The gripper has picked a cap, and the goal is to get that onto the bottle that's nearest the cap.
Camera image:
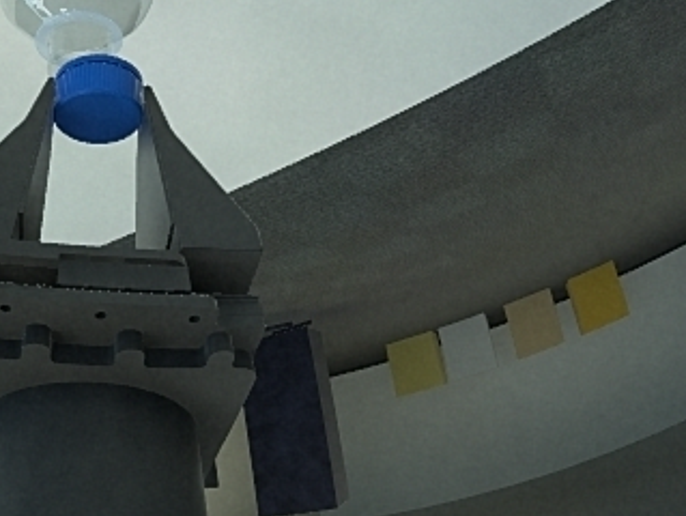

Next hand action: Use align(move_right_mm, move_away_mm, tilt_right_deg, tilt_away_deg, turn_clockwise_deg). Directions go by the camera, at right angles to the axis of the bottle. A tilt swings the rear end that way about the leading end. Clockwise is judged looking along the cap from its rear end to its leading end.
align(-5.8, 2.6, 4, 5, 0)
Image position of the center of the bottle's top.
(80, 69)
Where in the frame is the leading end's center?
(98, 84)
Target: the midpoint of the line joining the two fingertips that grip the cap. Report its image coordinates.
(101, 96)
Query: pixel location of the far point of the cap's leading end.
(99, 111)
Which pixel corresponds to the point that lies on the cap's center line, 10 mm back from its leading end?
(98, 107)
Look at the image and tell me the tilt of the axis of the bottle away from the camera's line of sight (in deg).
52.7
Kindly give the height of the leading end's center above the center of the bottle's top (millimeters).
8.6
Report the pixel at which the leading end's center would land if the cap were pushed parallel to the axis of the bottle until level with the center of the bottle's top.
(97, 64)
